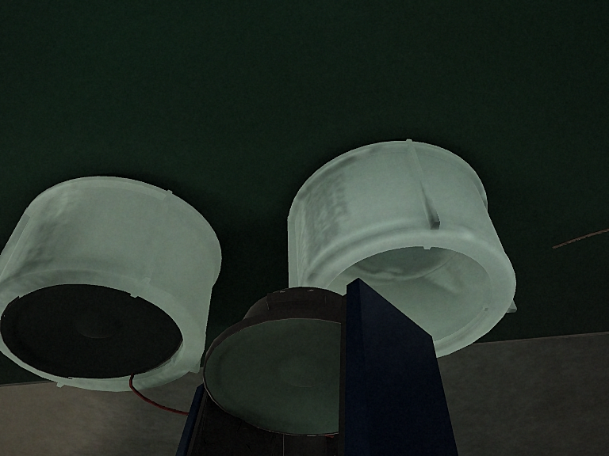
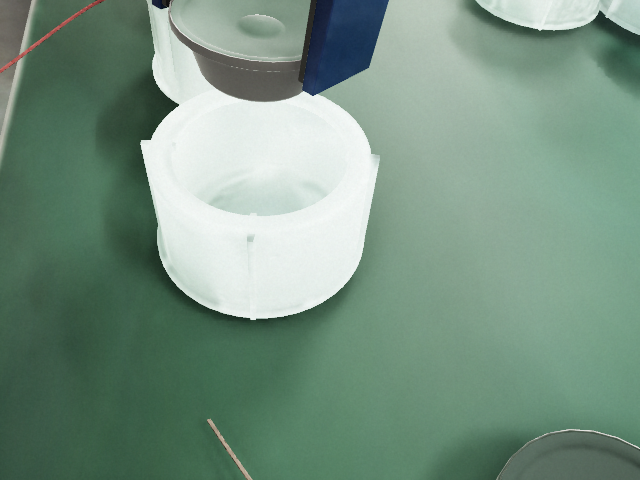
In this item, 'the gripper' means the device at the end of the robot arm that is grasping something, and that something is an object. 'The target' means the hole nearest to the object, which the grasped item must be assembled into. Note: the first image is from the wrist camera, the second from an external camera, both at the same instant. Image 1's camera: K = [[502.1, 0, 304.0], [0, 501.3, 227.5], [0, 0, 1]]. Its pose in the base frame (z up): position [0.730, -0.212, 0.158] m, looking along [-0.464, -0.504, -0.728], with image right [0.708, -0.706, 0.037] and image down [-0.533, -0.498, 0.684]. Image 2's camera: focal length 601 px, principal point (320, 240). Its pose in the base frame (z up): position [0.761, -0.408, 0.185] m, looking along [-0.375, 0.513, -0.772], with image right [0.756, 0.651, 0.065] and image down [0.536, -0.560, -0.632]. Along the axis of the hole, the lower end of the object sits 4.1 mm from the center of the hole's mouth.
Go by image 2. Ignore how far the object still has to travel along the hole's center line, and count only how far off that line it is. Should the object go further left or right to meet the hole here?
right
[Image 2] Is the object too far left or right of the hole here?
left
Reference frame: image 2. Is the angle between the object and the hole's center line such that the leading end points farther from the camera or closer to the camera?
closer
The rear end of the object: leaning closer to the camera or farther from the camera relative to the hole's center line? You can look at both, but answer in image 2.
farther
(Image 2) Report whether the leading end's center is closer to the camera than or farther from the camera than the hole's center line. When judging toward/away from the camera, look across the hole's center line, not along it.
farther
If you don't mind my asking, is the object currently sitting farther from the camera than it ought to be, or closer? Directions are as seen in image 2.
farther
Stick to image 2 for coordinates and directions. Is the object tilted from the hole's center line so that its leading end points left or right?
left
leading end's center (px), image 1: (306, 324)
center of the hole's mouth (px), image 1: (405, 308)
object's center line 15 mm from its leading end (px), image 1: (304, 369)
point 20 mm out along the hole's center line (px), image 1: (419, 369)
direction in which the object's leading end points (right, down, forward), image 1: [0.03, -0.63, 0.77]
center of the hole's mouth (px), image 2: (261, 148)
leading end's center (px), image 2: (257, 74)
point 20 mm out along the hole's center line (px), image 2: (260, 90)
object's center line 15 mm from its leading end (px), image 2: (260, 29)
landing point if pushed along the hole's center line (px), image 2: (257, 85)
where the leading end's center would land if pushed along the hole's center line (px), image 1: (305, 312)
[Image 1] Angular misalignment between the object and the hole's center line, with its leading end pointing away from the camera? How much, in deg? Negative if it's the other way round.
+5
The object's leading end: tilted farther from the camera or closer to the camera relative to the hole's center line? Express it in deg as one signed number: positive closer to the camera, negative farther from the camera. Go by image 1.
-5
